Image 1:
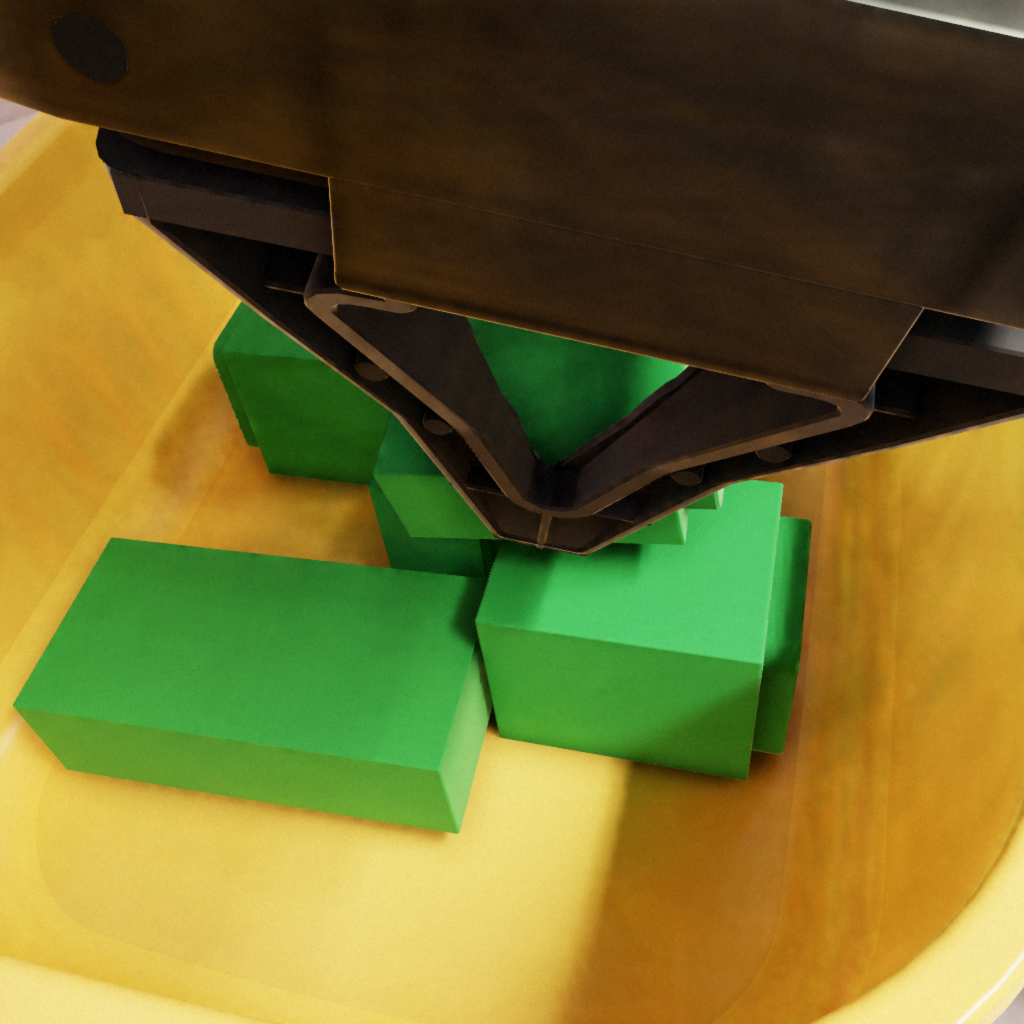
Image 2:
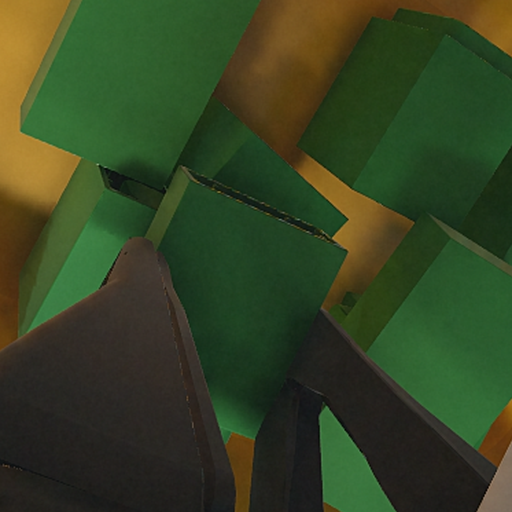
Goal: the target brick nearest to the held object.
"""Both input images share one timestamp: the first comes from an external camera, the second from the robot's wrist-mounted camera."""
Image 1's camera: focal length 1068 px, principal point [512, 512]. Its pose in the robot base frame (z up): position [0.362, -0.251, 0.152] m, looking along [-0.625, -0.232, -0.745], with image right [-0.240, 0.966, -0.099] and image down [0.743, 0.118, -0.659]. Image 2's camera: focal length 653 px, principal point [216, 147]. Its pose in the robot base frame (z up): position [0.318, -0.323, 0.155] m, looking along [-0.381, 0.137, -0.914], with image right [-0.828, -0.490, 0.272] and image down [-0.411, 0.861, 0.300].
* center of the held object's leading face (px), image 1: [560, 445]
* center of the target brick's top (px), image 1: [634, 548]
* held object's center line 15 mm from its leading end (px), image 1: [537, 378]
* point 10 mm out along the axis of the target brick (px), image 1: [633, 501]
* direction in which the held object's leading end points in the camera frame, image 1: [0.24, 0.54, 0.81]
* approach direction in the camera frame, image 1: [0.10, 0.66, 0.75]
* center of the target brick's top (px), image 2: [131, 296]
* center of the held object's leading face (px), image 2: [209, 284]
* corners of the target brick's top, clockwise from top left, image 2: [105, 186], [240, 245], [153, 392], [15, 349]
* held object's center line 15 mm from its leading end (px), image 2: [223, 313]
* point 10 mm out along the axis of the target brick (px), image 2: [138, 322]
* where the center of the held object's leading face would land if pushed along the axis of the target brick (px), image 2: [197, 263]
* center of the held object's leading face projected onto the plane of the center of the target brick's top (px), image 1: [564, 489]

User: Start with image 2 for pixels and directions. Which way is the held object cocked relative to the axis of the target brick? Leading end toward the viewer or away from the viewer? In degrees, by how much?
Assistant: away, 11°

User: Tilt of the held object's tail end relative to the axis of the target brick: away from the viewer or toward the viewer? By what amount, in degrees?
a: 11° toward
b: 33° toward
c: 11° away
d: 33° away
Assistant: a

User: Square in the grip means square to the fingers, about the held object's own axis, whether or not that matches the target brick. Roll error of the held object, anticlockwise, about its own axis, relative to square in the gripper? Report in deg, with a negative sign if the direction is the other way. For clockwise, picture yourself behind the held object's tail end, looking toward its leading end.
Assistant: 1

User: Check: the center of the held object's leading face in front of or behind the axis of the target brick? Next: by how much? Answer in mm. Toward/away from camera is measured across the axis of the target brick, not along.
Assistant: in front, 0.8 mm

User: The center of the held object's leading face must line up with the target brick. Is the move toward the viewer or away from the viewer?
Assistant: away

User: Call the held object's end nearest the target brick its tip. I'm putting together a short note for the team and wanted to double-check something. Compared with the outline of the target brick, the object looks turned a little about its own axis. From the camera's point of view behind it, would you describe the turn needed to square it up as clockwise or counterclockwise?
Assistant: Clockwise

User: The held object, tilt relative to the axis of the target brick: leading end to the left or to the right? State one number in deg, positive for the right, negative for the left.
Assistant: 2

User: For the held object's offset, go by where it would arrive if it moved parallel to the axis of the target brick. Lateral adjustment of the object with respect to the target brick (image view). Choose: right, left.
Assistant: Left

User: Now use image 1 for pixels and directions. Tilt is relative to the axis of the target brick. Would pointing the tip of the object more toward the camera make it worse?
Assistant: No

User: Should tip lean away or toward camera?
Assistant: toward

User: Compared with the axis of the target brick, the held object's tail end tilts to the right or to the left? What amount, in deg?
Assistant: left, 8°

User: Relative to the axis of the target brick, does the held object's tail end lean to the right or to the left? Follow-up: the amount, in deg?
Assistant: left, 8°
